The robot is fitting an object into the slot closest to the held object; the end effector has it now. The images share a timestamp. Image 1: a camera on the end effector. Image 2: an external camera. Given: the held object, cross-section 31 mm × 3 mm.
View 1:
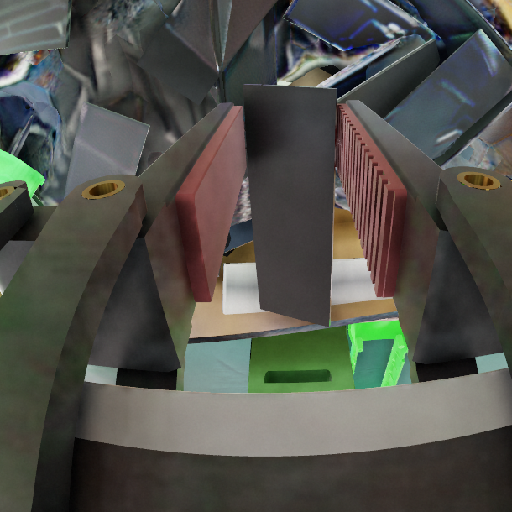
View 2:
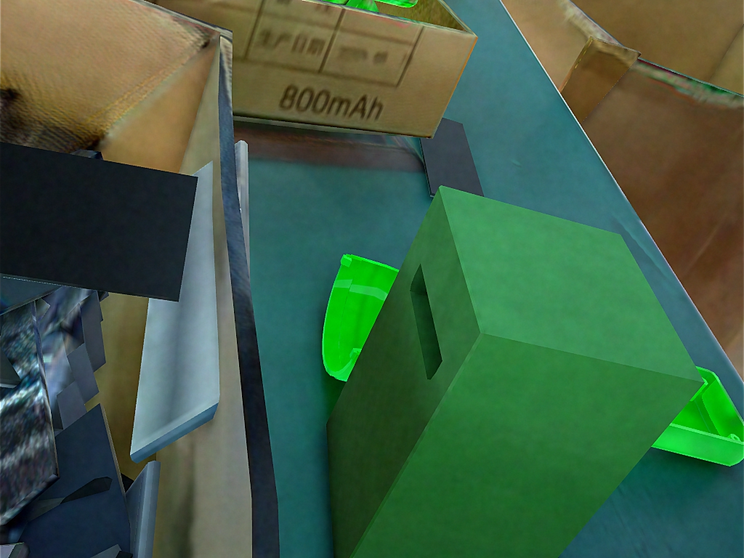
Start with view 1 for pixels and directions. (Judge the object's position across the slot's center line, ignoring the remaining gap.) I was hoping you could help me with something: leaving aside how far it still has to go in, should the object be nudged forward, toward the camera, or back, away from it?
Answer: back
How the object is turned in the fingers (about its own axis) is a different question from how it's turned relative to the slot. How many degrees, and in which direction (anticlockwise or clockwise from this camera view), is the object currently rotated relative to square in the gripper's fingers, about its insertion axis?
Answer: 24°, clockwise
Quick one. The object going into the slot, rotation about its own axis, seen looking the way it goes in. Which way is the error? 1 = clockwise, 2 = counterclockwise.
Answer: 1
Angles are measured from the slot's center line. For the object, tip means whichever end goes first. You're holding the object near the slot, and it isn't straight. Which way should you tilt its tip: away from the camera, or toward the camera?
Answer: away
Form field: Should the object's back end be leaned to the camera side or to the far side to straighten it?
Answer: The back end should be leaned 5° to the camera side.
